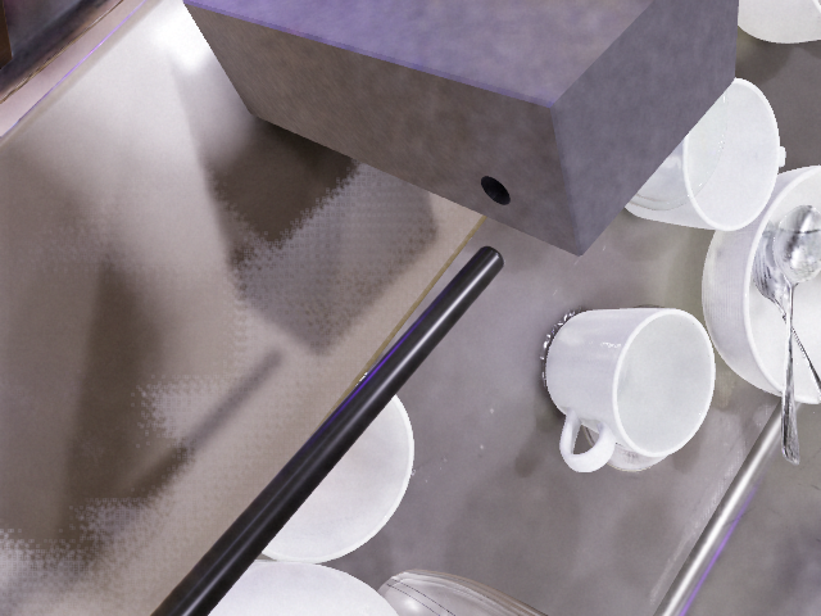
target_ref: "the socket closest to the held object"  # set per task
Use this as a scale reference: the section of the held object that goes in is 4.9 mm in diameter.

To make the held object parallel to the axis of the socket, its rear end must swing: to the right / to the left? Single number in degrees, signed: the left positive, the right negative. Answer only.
1
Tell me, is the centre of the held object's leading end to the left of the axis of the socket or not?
no
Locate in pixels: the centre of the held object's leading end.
(495, 253)
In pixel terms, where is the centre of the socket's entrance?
(495, 190)
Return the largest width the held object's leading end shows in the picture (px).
30 px
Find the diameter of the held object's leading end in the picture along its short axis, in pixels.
12 px
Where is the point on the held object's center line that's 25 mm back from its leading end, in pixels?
(386, 378)
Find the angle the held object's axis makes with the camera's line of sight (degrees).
67 degrees
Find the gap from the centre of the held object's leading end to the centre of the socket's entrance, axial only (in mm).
7.6 mm
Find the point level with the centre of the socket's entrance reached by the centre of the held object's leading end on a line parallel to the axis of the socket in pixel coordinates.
(526, 220)
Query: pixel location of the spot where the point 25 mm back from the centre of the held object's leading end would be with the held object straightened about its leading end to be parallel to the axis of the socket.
(383, 374)
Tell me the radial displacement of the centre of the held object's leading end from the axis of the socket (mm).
6.5 mm
